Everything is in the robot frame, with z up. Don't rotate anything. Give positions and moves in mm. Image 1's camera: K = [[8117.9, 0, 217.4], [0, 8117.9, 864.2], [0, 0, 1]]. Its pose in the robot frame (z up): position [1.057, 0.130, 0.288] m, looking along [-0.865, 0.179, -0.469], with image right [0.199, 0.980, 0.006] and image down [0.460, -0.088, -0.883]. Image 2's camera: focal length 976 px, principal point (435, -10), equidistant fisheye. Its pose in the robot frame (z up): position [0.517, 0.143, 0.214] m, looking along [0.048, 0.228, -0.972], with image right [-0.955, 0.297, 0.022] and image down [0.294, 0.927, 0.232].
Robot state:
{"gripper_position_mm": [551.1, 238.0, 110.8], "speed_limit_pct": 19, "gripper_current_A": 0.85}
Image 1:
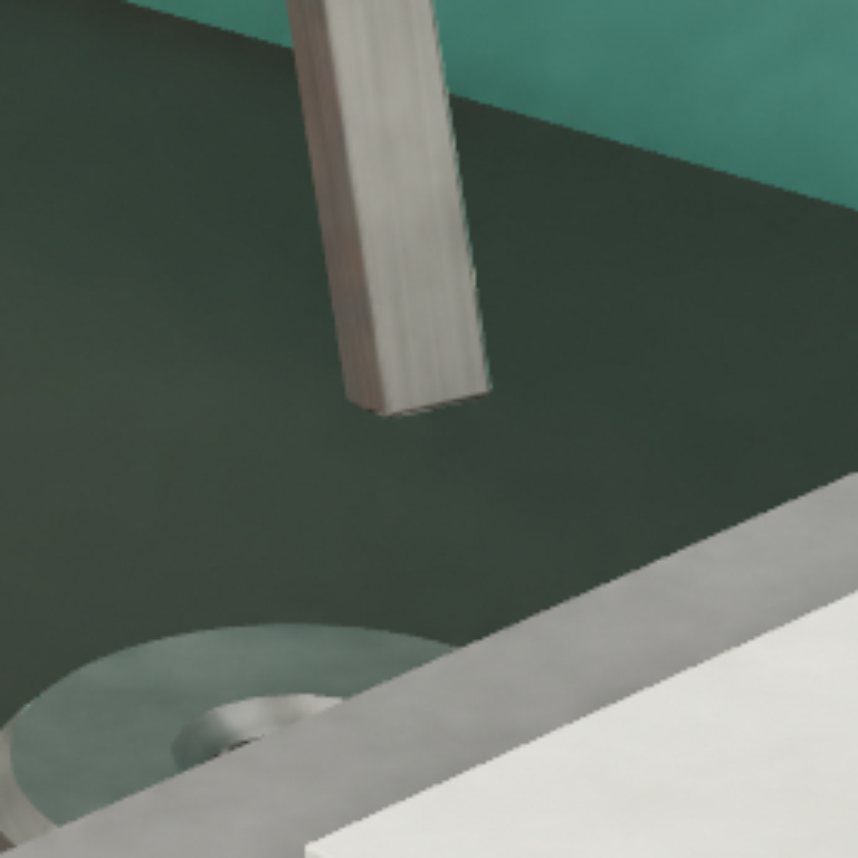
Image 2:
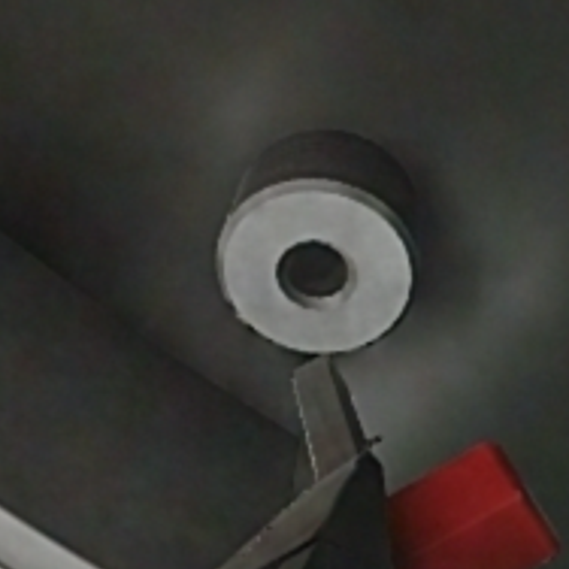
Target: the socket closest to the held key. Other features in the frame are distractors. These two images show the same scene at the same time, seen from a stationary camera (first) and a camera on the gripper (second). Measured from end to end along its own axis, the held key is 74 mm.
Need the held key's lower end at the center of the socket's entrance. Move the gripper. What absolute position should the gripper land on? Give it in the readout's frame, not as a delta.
[550.8, 229.9, 84.7]
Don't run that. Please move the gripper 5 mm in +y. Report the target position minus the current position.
[0.0, 5.0, 0.0]
